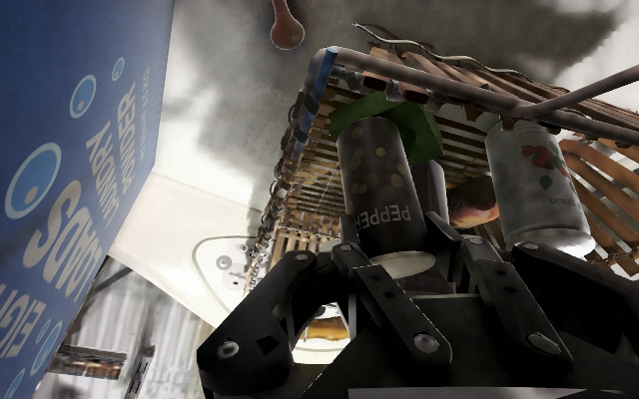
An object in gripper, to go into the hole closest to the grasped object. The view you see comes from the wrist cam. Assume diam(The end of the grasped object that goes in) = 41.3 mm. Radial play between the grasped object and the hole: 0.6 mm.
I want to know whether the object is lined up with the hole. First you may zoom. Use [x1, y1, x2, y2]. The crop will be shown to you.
[230, 0, 530, 300]
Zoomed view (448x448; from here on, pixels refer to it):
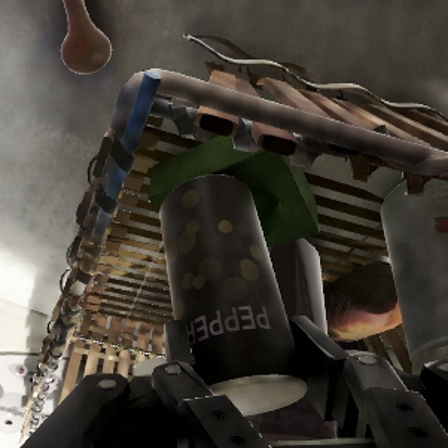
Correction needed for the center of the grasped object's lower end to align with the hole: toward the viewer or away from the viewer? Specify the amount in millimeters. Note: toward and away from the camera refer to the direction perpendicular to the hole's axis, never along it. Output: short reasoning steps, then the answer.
Leading end at (204, 205), hole at (236, 216)
Gap along the axis ≈ 9.1 mm
Pushed straight in, it lands at (205, 191)
Its miss has a component of 26.0 px toward the viewer
Scale that way ≈ 1.51 px/mm
Offset = 26.0 / 1.51 = 17.2 mm
So: away, 17.2 mm
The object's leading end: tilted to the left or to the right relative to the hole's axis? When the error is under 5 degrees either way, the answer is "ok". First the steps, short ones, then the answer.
Leading end at (204, 205)
50 mm back along its center line: (226, 301)
If it were straight, that would be at (199, 299)
The difference has a component of 26.4 px to the right
At about 2.61 px/mm, that's 26.4 / 2.61 = 10.1 mm
Its back end leans asin(10.1 / 50) = 12° that way, so its leading end points to the left
So: left
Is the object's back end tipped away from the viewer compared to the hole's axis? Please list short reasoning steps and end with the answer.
If it were straight, the object would be seen about 46° from end-on
It's seen about 50° from end-on
Its back end leans 50 - 46 = 4° away from the viewer, so its leading end points toward the viewer
So: yes
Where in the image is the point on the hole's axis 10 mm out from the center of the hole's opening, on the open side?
(236, 232)
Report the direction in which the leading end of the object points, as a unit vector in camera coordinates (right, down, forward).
[-0.09, -0.86, 0.50]
